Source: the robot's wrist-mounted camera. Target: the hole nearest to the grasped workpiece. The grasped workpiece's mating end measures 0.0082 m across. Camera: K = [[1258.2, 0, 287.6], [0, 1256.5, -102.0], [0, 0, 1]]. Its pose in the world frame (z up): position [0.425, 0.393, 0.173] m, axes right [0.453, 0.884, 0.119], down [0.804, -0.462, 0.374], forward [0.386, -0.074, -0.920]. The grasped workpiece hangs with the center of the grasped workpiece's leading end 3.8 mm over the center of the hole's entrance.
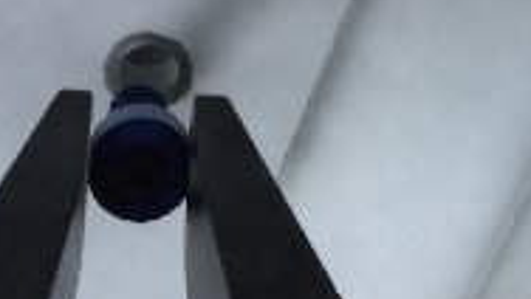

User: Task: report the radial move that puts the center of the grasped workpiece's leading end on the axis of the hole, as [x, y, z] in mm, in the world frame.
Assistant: [-3.0, 3.4, 0.0]
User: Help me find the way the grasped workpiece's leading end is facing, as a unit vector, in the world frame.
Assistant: [0.27, -0.16, -0.95]
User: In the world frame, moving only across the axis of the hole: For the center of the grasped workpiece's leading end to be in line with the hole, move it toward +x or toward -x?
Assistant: -x
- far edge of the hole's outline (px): [148, 99]
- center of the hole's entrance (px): [148, 72]
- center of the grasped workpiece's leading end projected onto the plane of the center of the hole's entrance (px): [137, 99]
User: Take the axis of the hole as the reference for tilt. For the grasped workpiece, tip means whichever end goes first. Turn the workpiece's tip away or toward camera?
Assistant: toward
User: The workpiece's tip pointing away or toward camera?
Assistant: away
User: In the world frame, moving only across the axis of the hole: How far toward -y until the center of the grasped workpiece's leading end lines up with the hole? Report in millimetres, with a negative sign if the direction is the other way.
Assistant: -3.4
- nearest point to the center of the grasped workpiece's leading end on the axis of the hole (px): [148, 86]
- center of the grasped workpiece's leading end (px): [137, 113]
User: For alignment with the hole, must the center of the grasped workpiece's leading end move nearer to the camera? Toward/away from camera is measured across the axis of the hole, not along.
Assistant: yes
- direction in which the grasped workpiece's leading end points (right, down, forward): [-0.13, -0.06, 0.99]
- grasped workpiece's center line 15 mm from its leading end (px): [139, 140]
